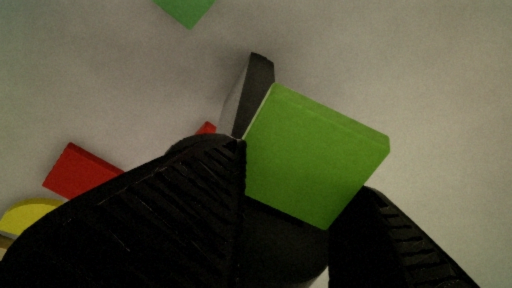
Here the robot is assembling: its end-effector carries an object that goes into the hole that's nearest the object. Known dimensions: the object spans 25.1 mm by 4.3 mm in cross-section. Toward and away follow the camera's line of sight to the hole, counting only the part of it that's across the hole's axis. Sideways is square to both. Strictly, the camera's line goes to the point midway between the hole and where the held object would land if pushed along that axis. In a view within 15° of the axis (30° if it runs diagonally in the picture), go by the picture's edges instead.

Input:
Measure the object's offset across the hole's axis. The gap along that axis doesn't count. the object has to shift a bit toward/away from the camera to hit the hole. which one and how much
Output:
away, 5 mm
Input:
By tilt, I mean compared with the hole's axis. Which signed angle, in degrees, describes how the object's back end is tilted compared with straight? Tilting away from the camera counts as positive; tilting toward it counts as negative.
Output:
-5°
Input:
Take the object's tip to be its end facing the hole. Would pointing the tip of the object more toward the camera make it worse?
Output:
No
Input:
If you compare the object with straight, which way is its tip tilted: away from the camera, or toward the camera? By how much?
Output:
Away from the camera, 5 degrees
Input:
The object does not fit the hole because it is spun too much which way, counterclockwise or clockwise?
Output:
clockwise
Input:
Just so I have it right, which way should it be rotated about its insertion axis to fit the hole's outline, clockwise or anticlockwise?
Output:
Anticlockwise
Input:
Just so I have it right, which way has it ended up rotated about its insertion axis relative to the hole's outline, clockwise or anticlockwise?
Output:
Clockwise
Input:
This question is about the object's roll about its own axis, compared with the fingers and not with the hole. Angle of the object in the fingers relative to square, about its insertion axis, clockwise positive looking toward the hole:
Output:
+7°
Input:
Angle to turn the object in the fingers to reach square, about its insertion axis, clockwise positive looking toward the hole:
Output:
-7°
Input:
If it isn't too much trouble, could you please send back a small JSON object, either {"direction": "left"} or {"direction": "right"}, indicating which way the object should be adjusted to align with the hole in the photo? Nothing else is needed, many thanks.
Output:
{"direction": "left"}
